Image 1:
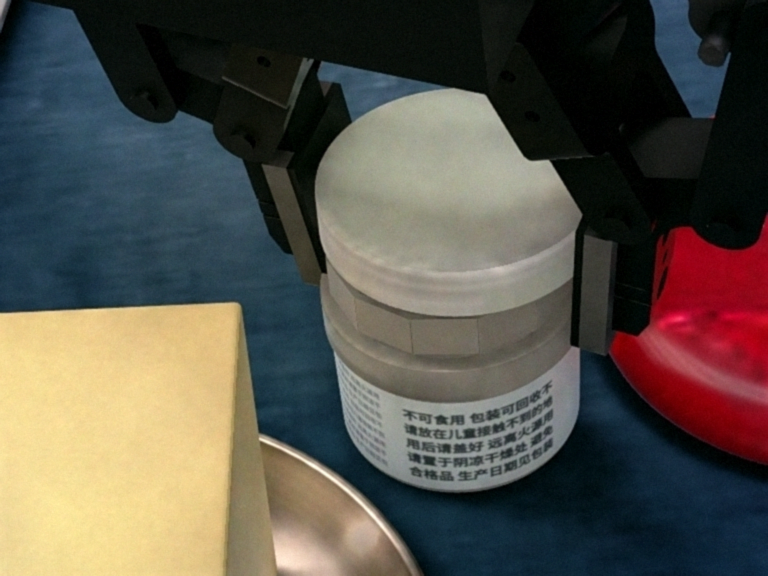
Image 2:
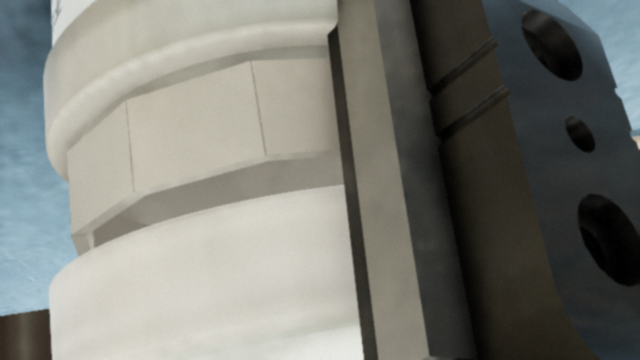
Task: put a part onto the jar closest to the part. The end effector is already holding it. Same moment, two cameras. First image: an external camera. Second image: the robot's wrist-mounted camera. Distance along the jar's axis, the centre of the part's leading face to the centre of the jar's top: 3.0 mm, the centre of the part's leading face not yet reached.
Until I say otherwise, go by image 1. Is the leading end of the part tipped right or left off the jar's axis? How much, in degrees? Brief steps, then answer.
Leading end at [460, 219]
10 mm back along its center line: [458, 177]
If it were straight, that would be at [457, 178]
The difference has a component of 0.7 px right
At about 5.52 px/mm, that's 0.7 / 5.52 = 0.1 mm
Its rear end leans asin(0.1 / 10) = 1° that way, so its leading end points left
=> 1° left
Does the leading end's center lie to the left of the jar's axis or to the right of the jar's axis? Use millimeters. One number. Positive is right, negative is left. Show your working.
Leading end at [460, 219], jar at [448, 234]
Gap along the axis ≈ 3.0 mm
Pushed straight on, it lands at [461, 231]
Its miss has a component of 12.8 px right
Scale that way ≈ 5.4 px/mm
Offset = 12.8 / 5.4 = 2.4 mm
=> 2.4
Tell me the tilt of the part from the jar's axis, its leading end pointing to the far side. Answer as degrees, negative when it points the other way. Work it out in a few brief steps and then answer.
Leading end at [460, 219]
10 mm back along its center line: [458, 177]
If it were straight, that would be at [457, 178]
The difference has a component of 0.3 px to the far side
At about 3.59 px/mm, that's 0.3 / 3.59 = 0.1 mm
Its rear end leans asin(0.1 / 10) = 1° that way, so its leading end points to the near side
=> -1
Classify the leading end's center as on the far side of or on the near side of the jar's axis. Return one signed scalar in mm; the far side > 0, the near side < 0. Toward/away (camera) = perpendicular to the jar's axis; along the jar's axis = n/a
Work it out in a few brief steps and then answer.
Image 1: leading end at [460, 219], jar at [448, 234]
Image 2: leading end at [293, 262], jar at [286, 232]
Let g be the gap along the axis, d the offset away from image 1's camera, and s the offset to the right in image 1
s ≈ 2.4 mm
In image 1 it looks 2.6 mm out along the axis: 0.74 g + 0.67 d = 2.6
In image 2 it looks 0.3 mm across the axis (right is positive): 0.99 d - 0.14 s = 0.3
Solving: g = 2.9 mm, d = 0.6 mm
=> 0.6
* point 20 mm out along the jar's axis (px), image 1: [442, 151]
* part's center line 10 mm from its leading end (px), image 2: [308, 350]
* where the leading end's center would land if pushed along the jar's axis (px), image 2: [289, 237]
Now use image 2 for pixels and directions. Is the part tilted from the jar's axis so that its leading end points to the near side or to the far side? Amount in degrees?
1° to the near side
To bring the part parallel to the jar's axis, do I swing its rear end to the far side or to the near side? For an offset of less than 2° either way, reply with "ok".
ok
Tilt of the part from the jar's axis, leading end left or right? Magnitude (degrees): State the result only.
0°
